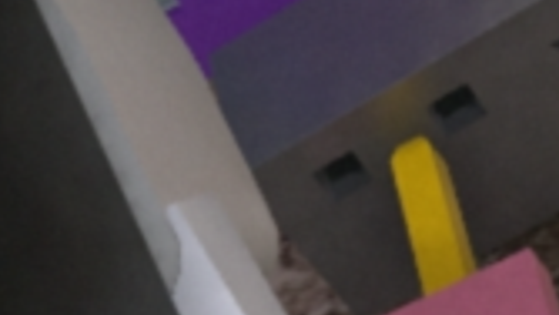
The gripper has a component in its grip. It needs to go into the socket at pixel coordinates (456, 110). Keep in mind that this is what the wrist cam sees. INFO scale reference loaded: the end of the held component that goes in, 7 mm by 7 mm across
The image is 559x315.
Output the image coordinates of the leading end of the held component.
[414, 149]
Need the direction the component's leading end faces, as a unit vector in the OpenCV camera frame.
[-0.17, -0.74, 0.65]
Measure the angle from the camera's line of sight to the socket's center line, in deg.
38
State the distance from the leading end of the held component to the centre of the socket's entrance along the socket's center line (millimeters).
3.7
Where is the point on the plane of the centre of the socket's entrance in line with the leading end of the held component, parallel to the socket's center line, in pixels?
[409, 135]
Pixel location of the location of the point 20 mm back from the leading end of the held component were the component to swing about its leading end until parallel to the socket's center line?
[443, 226]
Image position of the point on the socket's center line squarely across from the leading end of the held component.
[461, 124]
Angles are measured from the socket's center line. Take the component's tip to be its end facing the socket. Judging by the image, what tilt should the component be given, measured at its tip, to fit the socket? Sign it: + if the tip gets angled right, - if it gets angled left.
-4°
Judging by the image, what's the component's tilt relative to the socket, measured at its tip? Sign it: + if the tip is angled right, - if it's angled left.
4°
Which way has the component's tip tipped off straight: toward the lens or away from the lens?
Toward the lens, by 9°.
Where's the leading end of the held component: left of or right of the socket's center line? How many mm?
8.5 mm left
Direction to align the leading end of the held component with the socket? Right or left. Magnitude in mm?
8.5 mm right
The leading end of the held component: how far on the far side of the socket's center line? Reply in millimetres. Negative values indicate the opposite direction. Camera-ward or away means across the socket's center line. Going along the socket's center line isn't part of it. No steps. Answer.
1.2
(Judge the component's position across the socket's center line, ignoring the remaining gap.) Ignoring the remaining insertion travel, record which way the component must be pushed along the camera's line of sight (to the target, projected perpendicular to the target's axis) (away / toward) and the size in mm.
Toward, 1.2 mm
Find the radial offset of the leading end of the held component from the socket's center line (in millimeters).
8.6
